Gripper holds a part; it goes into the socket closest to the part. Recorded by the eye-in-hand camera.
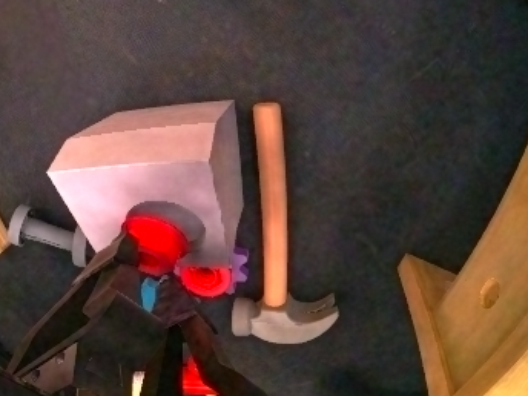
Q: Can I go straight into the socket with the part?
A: No. Swing the part's tail end 4° to the right and 5° nearer to the camera, pivoting on its leading end. Move the part 0.36 cm to the right and 0.62 cm nearer to the camera. Then guide it straight in.
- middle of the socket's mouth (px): (165, 229)
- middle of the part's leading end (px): (154, 238)
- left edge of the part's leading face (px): (121, 226)
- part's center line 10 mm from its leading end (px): (148, 255)
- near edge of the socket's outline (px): (172, 202)
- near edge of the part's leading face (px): (159, 218)
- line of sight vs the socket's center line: 52°
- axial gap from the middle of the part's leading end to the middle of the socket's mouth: 0.17 cm
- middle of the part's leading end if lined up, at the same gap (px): (164, 232)
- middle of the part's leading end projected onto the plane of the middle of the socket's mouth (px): (155, 235)
